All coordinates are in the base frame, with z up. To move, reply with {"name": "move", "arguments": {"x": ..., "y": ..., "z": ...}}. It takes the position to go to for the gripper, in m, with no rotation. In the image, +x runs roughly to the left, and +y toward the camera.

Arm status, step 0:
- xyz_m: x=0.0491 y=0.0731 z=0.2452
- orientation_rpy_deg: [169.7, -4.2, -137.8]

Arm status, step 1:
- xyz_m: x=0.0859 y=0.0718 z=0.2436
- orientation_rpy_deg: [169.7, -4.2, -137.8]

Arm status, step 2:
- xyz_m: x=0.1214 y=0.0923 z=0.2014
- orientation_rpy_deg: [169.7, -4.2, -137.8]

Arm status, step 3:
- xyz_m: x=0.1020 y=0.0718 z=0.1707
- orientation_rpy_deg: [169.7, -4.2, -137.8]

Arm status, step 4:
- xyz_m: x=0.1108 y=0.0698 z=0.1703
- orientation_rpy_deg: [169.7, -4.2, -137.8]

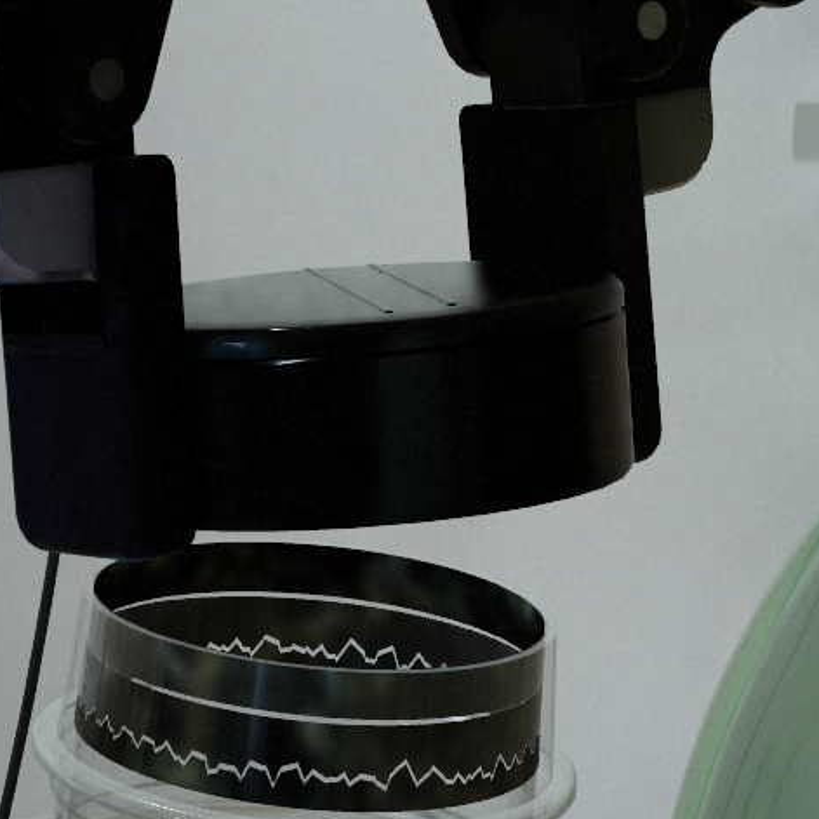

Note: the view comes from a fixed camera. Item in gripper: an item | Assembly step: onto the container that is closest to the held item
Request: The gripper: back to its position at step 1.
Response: {"name": "move", "arguments": {"x": 0.0859, "y": 0.0718, "z": 0.2436}}
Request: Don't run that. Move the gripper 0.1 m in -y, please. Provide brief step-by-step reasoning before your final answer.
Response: Now at x=0.1108 y=0.0698 z=0.1703
Move by x=0.0000 y=-0.1000 z=0.0000
x: 0.1108 + 0.0000 = 0.1108
y: 0.0698 - 0.1000 = -0.0302
z: 0.1703 + 0.0000 = 0.1703
=> {"name": "move", "arguments": {"x": 0.1108, "y": -0.0302, "z": 0.1703}}
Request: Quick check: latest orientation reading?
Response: [169.7, -4.2, -137.8]
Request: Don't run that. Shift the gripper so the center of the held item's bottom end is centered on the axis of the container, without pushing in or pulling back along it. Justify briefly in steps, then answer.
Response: Now at x=0.1108 y=0.0698 z=0.1703
Move by x=0.0031 y=-0.0026 z=0.0000
x: 0.1108 + 0.0031 = 0.1139
y: 0.0698 - 0.0026 = 0.0672
z: 0.1703 + 0.0000 = 0.1703
=> {"name": "move", "arguments": {"x": 0.1139, "y": 0.0672, "z": 0.1703}}
